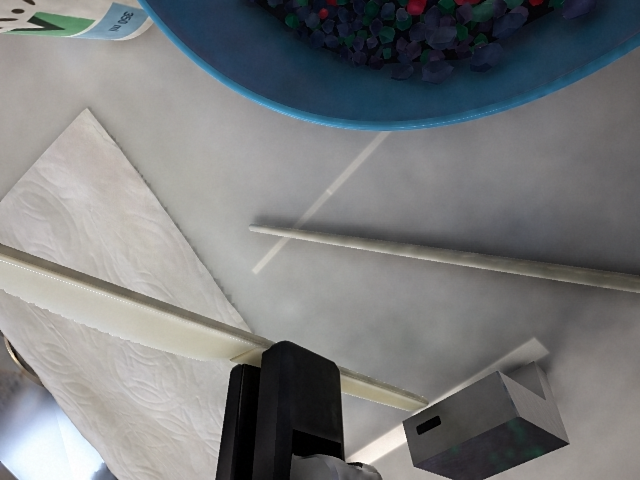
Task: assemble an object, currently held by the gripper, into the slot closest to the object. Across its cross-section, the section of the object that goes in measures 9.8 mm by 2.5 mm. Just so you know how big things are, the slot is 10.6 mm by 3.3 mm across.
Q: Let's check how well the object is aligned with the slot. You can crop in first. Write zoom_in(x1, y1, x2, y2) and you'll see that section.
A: zoom_in(350, 360, 470, 480)
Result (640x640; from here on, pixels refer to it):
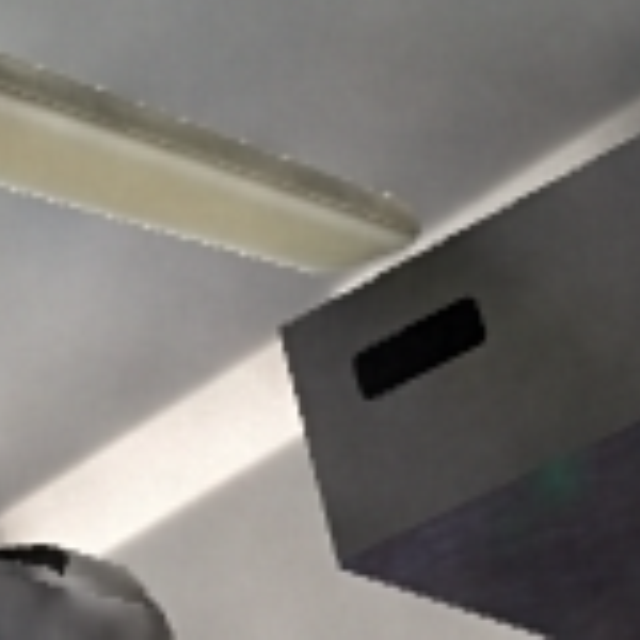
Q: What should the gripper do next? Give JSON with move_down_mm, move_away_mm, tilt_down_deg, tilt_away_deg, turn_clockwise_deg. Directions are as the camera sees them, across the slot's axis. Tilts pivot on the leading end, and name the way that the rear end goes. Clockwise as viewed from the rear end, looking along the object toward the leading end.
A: {"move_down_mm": 5.2, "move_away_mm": -5.3, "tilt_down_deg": -4, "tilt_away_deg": 7, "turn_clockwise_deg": -6}
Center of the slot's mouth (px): (418, 348)
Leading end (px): (375, 243)
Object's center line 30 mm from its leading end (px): (118, 159)
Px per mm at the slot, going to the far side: 12.9
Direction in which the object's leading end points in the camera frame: [0.68, 0.42, 0.60]
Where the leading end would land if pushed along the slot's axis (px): (381, 246)
